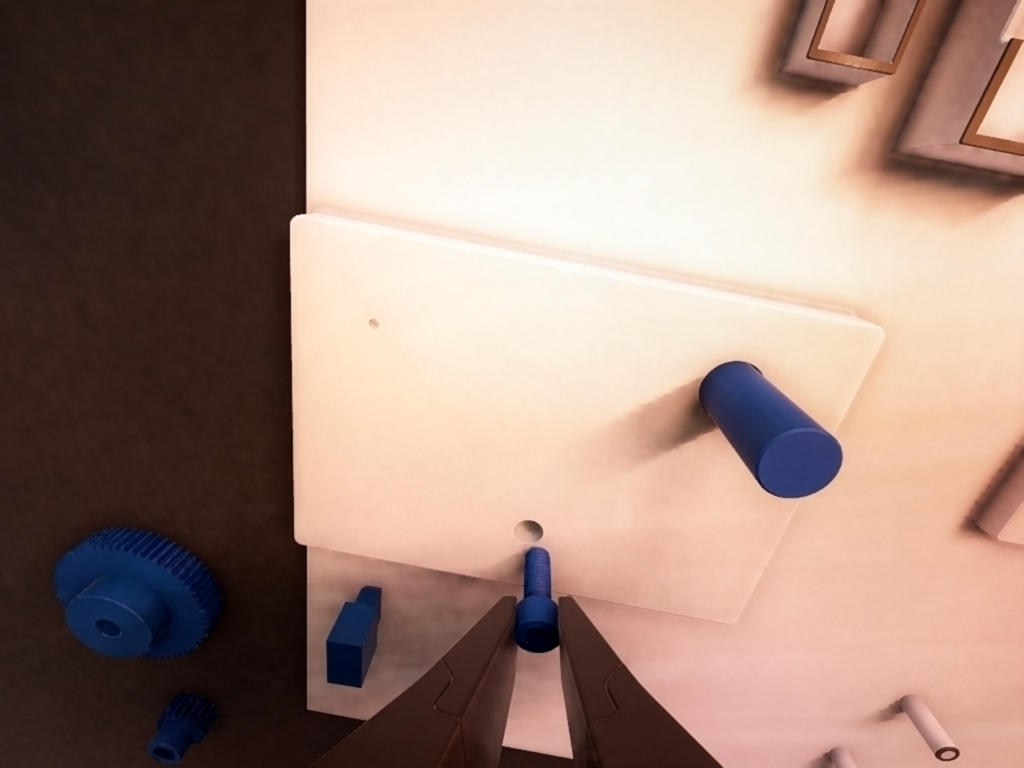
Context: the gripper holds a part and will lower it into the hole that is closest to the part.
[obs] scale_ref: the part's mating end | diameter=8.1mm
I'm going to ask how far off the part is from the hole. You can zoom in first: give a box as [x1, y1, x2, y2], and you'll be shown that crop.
[430, 470, 610, 650]
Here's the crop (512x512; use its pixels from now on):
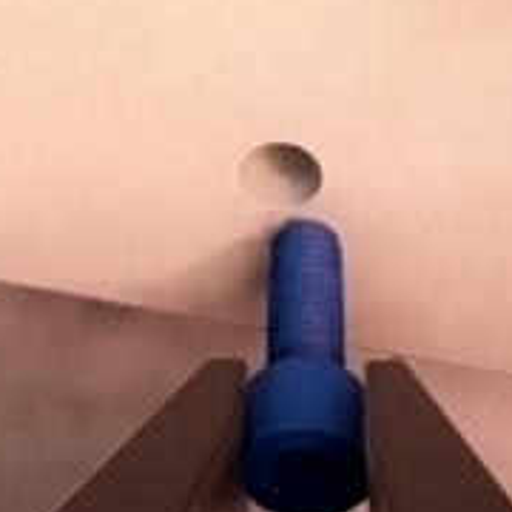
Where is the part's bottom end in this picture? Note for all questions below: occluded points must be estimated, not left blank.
(305, 247)
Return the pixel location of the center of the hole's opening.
(280, 177)
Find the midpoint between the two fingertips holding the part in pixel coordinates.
(316, 387)
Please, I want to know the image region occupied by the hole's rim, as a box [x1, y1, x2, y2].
[240, 144, 320, 208]
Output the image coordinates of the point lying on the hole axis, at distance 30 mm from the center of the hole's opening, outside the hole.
(267, 405)
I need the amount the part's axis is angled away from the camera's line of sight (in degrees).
44°
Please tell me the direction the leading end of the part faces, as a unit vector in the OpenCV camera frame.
[0.05, -0.40, 0.91]
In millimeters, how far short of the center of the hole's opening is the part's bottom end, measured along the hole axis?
1.3 mm
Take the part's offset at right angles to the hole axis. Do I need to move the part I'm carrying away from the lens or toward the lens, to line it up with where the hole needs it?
I need to move it toward the lens.
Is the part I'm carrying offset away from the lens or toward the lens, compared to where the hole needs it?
It's offset away from the lens.
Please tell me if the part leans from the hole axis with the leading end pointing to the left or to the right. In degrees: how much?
Left, 1°
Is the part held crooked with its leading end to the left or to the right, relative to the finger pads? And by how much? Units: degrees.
Left, 1°
